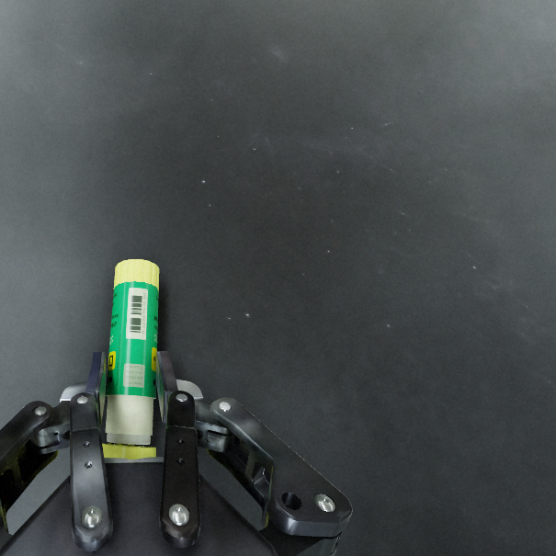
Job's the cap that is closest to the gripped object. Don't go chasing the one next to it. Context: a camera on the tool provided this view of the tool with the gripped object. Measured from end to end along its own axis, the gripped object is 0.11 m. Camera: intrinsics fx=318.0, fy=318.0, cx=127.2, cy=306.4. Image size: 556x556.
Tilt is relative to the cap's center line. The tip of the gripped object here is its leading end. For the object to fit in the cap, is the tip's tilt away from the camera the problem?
Yes
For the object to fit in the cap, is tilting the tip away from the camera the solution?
No
